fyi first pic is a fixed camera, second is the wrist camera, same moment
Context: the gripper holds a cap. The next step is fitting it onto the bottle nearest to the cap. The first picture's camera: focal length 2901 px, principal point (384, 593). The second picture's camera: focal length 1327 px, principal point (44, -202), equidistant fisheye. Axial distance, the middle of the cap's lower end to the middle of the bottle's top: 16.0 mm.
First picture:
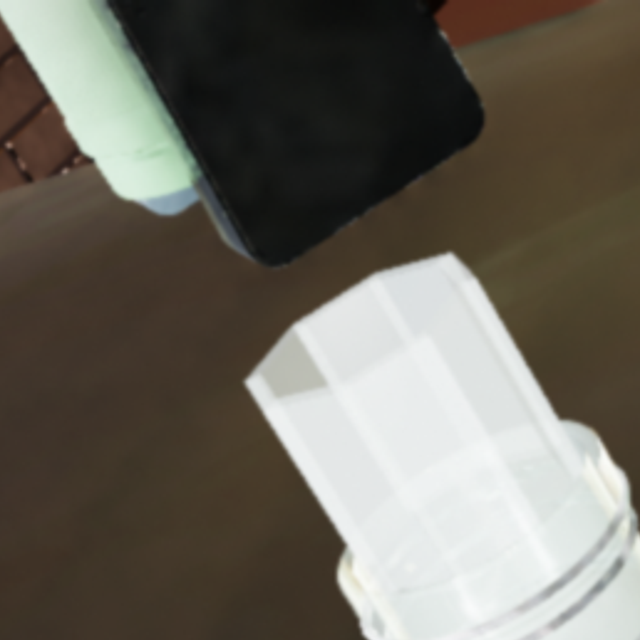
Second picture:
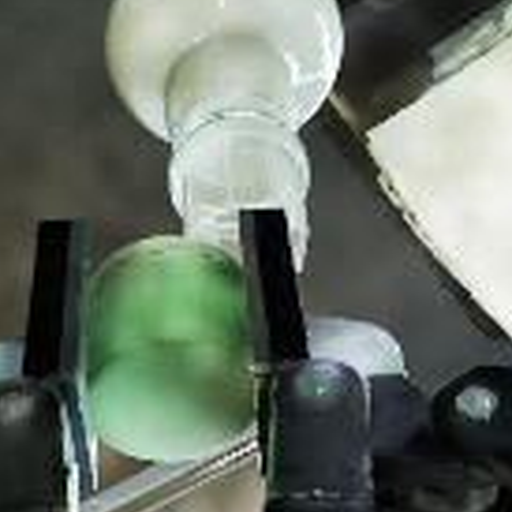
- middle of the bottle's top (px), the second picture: (246, 249)
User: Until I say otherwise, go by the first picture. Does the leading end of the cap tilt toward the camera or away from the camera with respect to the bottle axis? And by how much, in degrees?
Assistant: 0°
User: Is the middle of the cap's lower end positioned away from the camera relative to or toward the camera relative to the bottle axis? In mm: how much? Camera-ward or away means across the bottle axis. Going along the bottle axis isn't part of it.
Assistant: away, 13.0 mm
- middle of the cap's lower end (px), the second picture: (168, 299)
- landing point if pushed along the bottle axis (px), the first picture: (348, 275)
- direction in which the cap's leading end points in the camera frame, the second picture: [0.06, -0.33, 0.94]
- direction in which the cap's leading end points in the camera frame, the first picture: [0.49, 0.77, 0.41]
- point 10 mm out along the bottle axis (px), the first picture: (293, 224)
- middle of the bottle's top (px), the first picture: (358, 330)
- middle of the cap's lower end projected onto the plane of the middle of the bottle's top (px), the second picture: (167, 235)
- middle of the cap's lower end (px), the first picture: (249, 111)
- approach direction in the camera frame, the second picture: [0.06, -0.33, 0.94]
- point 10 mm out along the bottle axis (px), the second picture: (250, 288)
